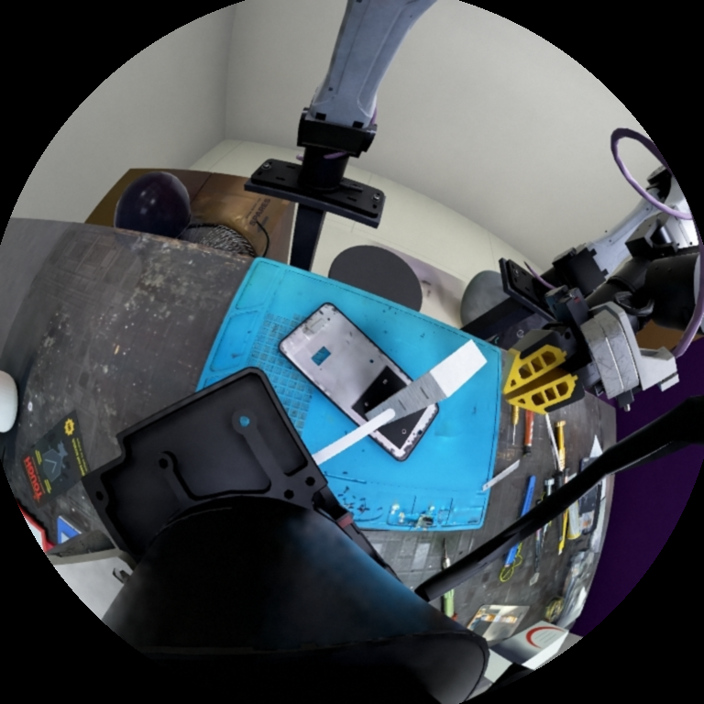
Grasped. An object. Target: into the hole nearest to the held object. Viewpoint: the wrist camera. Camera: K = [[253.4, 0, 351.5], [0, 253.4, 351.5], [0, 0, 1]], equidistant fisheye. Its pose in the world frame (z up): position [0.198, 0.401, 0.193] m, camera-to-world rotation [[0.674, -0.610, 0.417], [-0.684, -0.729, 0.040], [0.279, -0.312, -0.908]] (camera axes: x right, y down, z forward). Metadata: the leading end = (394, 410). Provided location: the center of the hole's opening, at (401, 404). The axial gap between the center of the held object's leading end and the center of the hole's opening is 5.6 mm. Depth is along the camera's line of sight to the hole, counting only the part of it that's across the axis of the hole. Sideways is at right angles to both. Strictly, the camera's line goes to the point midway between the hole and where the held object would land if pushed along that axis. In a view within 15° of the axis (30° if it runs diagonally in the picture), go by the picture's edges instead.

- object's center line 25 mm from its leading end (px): (362, 431)
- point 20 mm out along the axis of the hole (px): (378, 421)
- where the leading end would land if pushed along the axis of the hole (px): (400, 406)
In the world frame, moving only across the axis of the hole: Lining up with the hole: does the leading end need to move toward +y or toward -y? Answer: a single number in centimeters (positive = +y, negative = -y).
0.07
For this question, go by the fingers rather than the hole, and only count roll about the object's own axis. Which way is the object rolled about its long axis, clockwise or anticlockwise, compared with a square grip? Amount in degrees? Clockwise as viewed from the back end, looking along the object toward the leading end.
Can't tell exactly from this view: somewhere between 32° clockwise and 13° anticlockwise. I'd look again from closer, or from another side.
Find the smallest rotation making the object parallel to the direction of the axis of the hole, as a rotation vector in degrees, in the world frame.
[1, 3, 1]
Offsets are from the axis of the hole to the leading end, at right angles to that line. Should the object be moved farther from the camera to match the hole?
No
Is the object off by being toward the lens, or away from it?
Away from the lens, 3.4 mm.
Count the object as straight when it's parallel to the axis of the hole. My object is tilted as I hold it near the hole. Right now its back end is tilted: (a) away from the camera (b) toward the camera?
a
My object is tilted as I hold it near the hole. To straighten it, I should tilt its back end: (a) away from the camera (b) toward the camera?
b
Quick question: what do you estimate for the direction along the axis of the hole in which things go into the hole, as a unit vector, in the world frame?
[0.98, -0.22, 0.00]
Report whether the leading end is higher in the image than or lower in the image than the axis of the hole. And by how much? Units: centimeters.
0.02 cm lower
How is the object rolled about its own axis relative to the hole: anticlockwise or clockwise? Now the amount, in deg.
Unclear from this view: somewhere between 22° clockwise and 23° anticlockwise. A closer look or another angle would help.
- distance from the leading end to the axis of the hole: 0.34 cm
